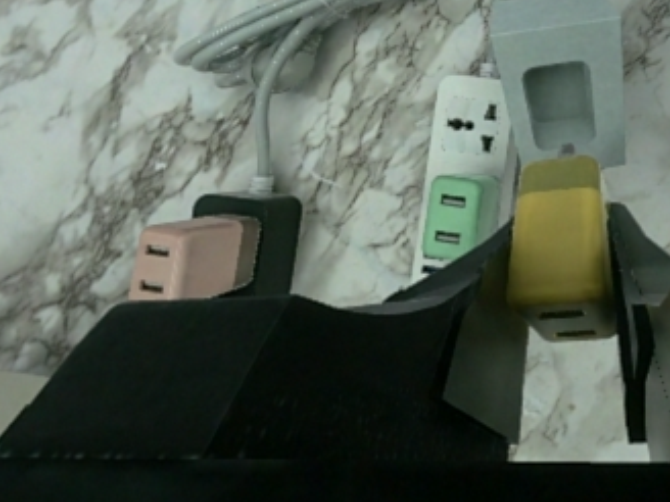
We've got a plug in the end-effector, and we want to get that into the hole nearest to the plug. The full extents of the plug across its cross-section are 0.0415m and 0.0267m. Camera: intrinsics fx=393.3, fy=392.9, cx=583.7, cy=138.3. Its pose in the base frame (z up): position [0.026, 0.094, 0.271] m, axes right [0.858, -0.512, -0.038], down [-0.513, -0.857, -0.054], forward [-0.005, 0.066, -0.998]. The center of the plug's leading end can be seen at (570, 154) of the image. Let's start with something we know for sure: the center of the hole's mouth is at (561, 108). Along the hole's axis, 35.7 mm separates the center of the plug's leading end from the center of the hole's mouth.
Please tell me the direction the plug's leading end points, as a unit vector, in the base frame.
[0.38, 0.69, -0.62]

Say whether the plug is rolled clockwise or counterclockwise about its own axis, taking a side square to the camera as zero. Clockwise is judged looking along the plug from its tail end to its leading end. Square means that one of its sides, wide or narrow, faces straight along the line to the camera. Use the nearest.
counterclockwise

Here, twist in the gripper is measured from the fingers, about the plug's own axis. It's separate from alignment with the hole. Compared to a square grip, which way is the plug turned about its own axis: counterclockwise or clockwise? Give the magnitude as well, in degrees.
counterclockwise, 6°

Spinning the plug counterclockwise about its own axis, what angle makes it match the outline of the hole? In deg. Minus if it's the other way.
-7

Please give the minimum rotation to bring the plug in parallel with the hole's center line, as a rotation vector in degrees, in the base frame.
[-9, 11, 7]

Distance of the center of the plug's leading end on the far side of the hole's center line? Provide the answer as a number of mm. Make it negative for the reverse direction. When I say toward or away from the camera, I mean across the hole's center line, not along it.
-0.1

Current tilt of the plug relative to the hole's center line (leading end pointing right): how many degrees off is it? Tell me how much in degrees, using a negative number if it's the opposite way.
10

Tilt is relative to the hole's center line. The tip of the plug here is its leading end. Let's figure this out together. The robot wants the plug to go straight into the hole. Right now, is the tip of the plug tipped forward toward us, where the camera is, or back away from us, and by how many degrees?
Forward toward us, 12 degrees.

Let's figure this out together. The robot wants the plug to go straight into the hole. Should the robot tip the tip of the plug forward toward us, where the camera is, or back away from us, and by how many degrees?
Back away from us, 12 degrees.

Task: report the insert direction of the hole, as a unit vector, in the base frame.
[0.15, 0.62, -0.77]

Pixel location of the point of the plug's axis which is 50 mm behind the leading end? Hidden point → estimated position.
(568, 282)

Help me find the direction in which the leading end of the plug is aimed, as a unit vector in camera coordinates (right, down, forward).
[-0.01, -0.75, 0.66]

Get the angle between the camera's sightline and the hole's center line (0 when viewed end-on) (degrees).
31°

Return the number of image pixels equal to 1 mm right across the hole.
2.2

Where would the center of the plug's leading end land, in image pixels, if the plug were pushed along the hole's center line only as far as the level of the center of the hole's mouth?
(561, 108)

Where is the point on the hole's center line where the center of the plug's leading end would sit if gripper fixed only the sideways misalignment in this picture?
(570, 155)

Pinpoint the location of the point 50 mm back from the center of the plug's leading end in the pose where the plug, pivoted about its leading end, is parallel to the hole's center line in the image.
(593, 260)
